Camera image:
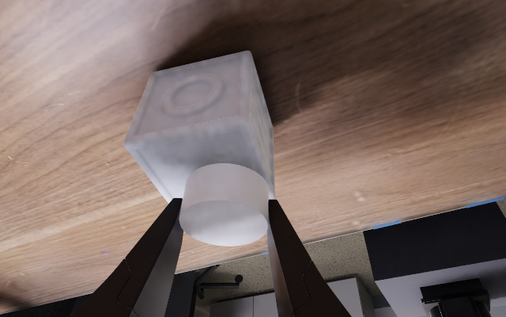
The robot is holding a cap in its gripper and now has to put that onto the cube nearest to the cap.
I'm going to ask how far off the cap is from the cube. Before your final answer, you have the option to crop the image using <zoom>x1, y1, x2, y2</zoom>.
<zoom>80, 27, 370, 317</zoom>
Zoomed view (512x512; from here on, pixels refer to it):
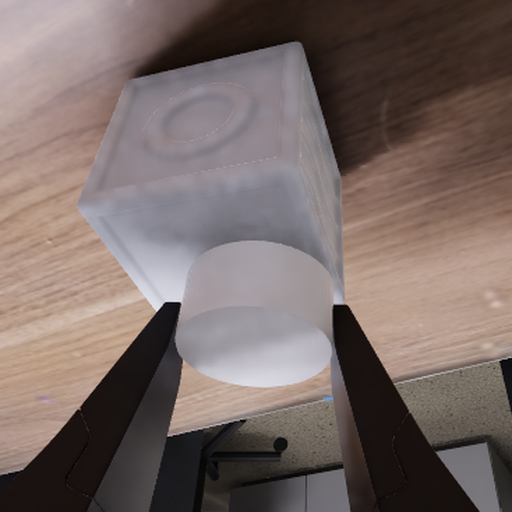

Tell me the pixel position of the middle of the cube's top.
(221, 260)

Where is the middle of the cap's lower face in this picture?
(260, 287)

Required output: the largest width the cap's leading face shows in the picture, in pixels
147 px

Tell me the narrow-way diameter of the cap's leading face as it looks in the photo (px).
87 px

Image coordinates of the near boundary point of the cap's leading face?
(268, 240)

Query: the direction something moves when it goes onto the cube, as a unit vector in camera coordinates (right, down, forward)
[0.02, -0.74, 0.68]

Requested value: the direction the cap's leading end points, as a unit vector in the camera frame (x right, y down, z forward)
[0.04, -0.75, 0.66]

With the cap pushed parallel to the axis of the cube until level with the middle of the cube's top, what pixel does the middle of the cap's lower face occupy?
(262, 270)

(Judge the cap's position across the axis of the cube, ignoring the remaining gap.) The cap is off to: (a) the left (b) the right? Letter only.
b

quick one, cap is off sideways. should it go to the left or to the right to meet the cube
to the left

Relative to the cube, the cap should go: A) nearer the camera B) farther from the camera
A

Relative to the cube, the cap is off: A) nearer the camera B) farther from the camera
B

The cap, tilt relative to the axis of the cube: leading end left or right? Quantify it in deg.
right, 1°

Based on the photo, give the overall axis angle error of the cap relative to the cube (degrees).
1°
